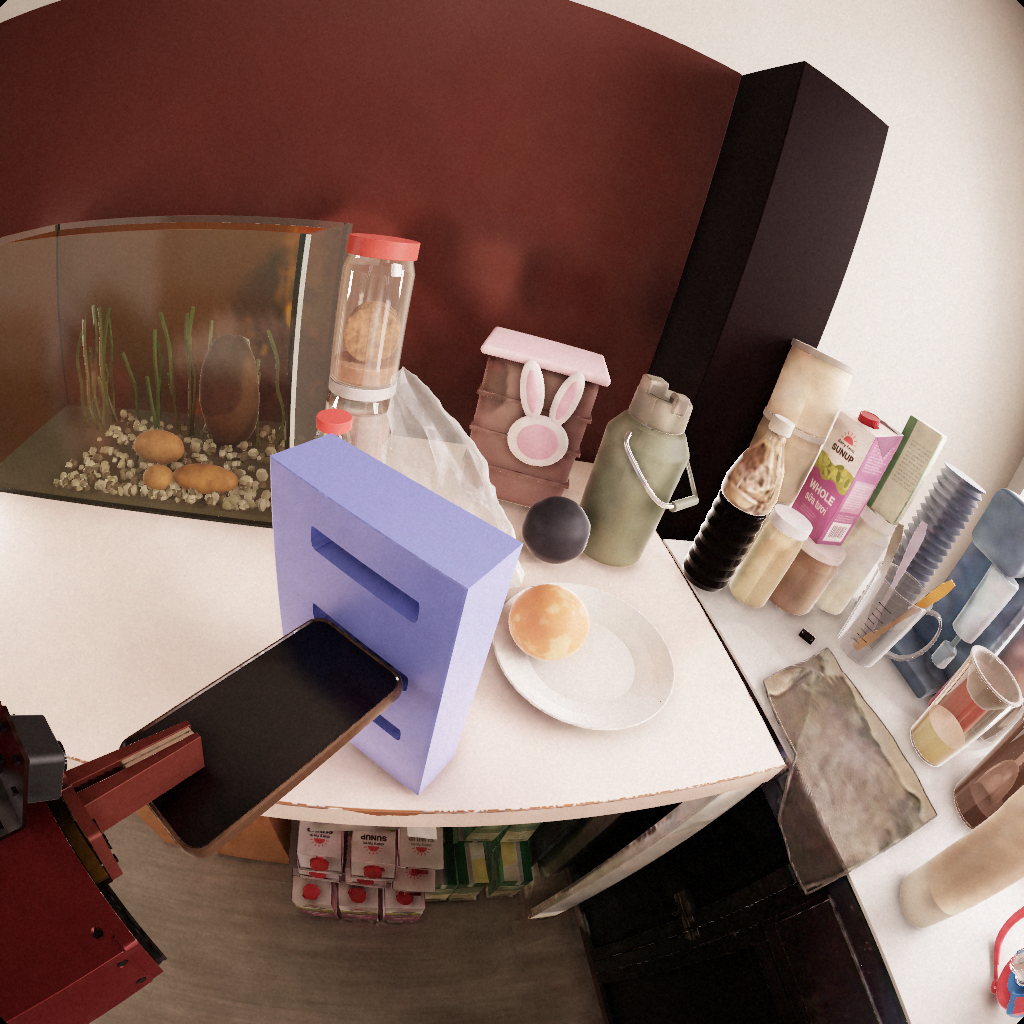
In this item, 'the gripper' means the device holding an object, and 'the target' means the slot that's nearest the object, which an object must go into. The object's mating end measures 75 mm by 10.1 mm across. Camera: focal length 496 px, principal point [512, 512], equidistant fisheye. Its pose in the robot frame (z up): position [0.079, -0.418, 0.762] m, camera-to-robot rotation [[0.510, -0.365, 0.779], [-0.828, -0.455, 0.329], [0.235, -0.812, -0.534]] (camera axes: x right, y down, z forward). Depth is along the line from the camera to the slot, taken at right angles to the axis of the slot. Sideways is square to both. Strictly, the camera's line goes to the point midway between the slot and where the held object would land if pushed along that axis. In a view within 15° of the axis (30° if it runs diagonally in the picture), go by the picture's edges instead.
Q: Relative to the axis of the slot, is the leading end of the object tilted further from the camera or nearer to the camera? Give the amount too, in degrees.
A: 1.0° further
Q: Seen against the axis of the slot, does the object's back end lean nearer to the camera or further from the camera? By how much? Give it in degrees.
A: 1.0° nearer
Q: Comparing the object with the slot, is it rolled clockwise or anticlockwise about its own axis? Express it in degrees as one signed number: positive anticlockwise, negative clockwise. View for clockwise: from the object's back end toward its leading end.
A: +1.8
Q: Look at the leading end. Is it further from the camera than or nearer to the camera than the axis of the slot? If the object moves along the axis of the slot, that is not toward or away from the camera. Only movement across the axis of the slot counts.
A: nearer
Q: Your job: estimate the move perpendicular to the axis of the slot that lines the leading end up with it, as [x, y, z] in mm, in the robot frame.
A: [0.0, 5.1, -2.4]
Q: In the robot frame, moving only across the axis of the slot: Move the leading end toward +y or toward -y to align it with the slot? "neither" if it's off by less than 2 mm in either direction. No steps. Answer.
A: +y
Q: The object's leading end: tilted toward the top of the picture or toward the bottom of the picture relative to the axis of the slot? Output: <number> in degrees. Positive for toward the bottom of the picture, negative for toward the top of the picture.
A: +0.6
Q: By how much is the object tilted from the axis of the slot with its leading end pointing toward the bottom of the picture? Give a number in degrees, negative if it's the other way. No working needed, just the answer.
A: +0.6
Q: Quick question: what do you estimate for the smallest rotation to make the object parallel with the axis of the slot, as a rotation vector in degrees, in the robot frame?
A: [0, -1, 0]
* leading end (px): [362, 649]
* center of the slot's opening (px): [356, 646]
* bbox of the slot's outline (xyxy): [312, 602, 408, 693]
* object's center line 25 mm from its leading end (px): [332, 672]
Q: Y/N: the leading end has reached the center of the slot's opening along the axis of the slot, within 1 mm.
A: yes
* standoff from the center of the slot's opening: 0.1 cm
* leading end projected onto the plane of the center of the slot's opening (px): [363, 649]
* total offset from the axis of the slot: 0.6 cm
